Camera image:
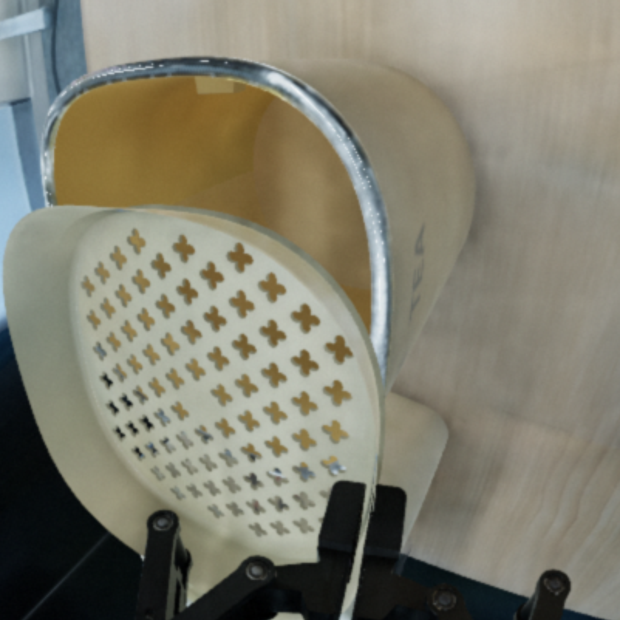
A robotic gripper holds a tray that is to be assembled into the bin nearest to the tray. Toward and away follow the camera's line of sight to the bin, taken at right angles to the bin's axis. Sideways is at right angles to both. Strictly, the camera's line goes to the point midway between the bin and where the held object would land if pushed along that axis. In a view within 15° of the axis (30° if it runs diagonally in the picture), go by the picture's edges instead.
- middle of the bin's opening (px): (175, 295)
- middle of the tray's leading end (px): (202, 401)
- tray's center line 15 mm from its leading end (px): (172, 426)
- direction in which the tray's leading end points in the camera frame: [0.43, -0.39, 0.81]
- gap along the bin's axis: 0.0131 m
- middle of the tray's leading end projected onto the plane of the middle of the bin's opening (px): (227, 378)
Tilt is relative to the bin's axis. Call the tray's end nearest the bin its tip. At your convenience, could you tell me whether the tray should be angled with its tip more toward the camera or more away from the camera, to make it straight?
Toward
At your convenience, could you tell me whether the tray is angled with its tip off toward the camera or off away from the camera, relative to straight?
Away
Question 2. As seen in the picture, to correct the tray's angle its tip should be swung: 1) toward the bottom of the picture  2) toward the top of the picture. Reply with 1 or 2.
2
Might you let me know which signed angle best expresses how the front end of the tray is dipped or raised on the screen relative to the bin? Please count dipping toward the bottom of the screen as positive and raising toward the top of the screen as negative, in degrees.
+4°
